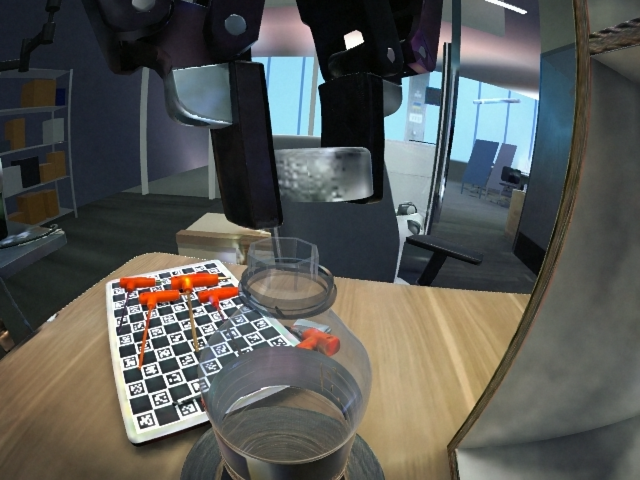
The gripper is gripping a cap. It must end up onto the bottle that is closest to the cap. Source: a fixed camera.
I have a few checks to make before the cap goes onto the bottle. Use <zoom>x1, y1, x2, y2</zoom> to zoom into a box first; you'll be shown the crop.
<zoom>220, 120, 450, 350</zoom>
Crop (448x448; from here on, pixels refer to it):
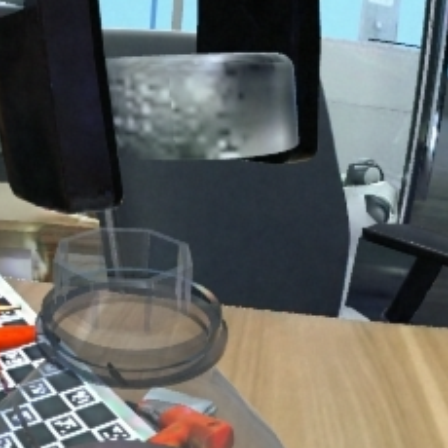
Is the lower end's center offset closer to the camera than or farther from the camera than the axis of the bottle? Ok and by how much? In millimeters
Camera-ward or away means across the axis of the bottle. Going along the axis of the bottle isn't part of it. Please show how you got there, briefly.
Lower end at (196, 141), bottle at (122, 252)
Gap along the axis ≈ 18.1 mm
Pushed straight on, it lands at (186, 268)
Its miss has a component of 12.3 px closer to the camera
Scale that way ≈ 2.83 px/mm
Offset = 12.3 / 2.83 = 4.3 mm
Answer: 4.3 mm closer
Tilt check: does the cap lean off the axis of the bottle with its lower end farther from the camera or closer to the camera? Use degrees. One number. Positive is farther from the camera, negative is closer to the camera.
-3
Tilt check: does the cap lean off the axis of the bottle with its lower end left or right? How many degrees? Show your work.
Lower end at (196, 141)
10 mm back along its center line: (194, 65)
If it were straight, that would be at (203, 65)
The difference has a component of 8.3 px left
At about 7.87 px/mm, that's 8.3 / 7.87 = 1.1 mm
Its back end leans asin(1.1 / 10) = 6° that way, so its lower end points right
Answer: 6 degrees right
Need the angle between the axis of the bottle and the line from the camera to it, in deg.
67
